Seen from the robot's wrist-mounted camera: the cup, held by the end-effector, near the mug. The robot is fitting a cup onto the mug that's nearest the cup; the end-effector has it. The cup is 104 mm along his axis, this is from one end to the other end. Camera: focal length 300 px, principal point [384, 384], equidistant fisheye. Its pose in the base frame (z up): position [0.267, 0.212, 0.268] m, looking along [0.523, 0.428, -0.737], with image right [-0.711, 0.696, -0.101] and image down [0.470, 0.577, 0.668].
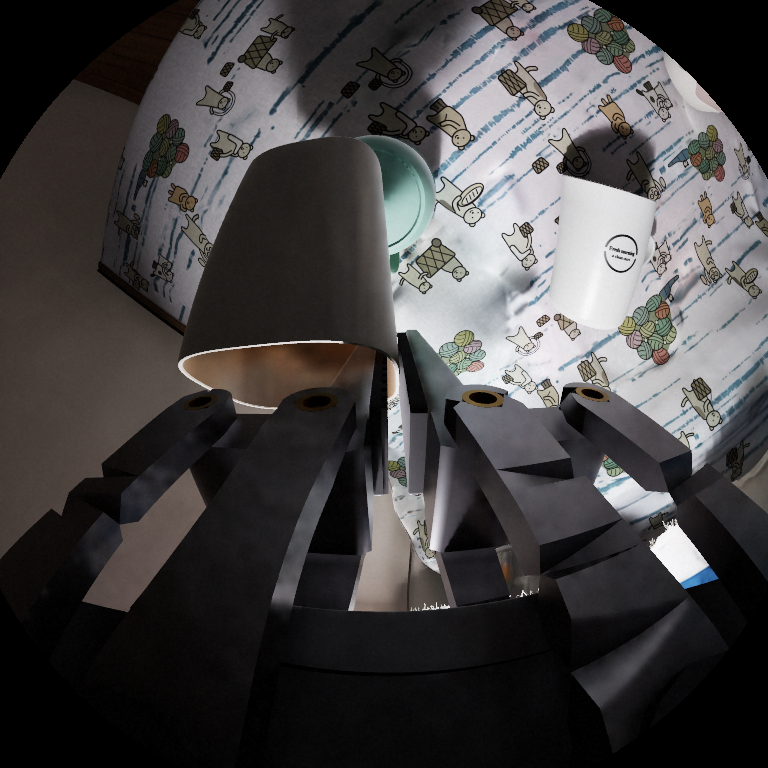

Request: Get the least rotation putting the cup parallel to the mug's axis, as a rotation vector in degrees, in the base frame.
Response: [27, -16, 0]

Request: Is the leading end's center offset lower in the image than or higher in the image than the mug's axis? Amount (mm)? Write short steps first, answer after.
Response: Leading end at [318, 191], mug at [368, 200]
Gap along the axis ≈ 22.1 mm
Pushed straight on, it lands at [329, 187]
Its miss has a component of 14.0 px toward the top of the picture
Scale that way ≈ 1.62 px/mm
Offset = 14.0 / 1.62 = 8.6 mm
Answer: 8.6 mm higher

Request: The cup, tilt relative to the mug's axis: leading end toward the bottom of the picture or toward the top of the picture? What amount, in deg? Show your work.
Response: Leading end at [318, 191]
50 mm back along its center line: [307, 261]
If it were straight, that would be at [278, 206]
The difference has a component of 61.3 px toward the bottom of the picture
At about 2.39 px/mm, that's 61.3 / 2.39 = 25.6 mm
Its back end leans asin(25.6 / 50) = 31° that way, so its leading end points toward the top of the picture
Answer: 31 degrees up

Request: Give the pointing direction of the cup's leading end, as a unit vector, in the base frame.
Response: [-0.27, -0.45, -0.85]

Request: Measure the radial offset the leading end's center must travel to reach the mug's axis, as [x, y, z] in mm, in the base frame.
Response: [-10.3, 22.2, 0.0]

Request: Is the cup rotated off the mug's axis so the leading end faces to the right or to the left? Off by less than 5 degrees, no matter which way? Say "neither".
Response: Left

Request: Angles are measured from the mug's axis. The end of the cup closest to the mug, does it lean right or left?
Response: It leans left.

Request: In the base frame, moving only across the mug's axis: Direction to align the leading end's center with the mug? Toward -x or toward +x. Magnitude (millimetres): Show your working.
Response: Move to the right ≈ 22.9 mm, along [-0.71, 0.70, 0.00]
Move toward the bottom of the picture ≈ 8.7 mm, along [0.70, 0.71, 0.00]
x: 22.9 × -0.71 + 8.7 × 0.7 = -10.2 mm
Answer: 10.2 mm -x

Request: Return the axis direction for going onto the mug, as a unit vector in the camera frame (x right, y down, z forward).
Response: [0.10, -0.67, 0.74]

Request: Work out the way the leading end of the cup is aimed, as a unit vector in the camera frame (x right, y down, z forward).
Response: [-0.04, -0.96, 0.29]

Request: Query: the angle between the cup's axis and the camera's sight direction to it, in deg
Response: 37

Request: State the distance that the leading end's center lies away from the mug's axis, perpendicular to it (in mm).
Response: 24.5
